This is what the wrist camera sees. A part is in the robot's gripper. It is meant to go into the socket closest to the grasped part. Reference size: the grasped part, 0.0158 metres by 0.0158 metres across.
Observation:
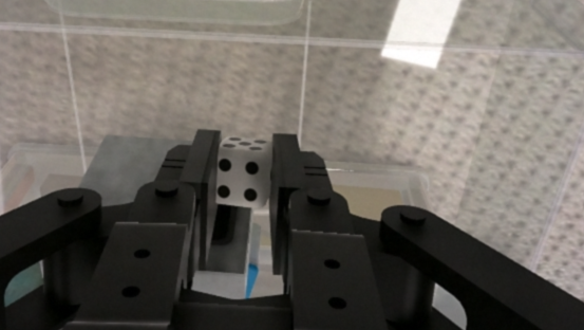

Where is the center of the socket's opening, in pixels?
[194, 210]
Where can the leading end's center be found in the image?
[242, 198]
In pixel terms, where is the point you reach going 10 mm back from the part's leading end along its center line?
[244, 163]
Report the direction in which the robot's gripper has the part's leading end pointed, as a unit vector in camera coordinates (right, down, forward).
[-0.05, 0.99, 0.12]
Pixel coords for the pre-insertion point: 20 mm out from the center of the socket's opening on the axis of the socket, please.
[193, 155]
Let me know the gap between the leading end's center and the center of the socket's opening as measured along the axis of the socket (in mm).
5.7
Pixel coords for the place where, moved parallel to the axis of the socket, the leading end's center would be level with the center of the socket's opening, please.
[241, 213]
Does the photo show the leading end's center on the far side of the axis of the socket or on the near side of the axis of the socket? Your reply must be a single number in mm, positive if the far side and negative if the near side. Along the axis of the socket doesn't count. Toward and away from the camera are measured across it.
-1.2
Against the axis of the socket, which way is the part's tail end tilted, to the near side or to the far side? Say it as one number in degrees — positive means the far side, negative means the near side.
+21.1
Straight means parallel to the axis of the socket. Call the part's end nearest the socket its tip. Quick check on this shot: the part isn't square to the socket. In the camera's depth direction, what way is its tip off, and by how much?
Toward the camera, 21.1°
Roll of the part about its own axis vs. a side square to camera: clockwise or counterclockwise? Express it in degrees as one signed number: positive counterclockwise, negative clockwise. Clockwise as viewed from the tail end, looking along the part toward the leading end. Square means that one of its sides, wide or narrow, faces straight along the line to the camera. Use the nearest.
-10.8
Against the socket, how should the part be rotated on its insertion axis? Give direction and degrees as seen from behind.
Anticlockwise 7.5°
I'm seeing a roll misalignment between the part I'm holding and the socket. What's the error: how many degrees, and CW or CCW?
7.5° CW
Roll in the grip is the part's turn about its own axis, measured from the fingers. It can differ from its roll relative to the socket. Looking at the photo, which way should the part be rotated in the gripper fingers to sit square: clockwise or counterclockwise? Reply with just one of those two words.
counterclockwise
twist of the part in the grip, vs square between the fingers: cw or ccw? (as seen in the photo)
cw
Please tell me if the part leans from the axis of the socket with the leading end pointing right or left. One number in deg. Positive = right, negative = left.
-2.4
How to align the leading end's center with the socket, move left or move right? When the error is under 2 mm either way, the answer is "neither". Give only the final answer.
left
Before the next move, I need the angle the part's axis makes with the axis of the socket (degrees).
21.2
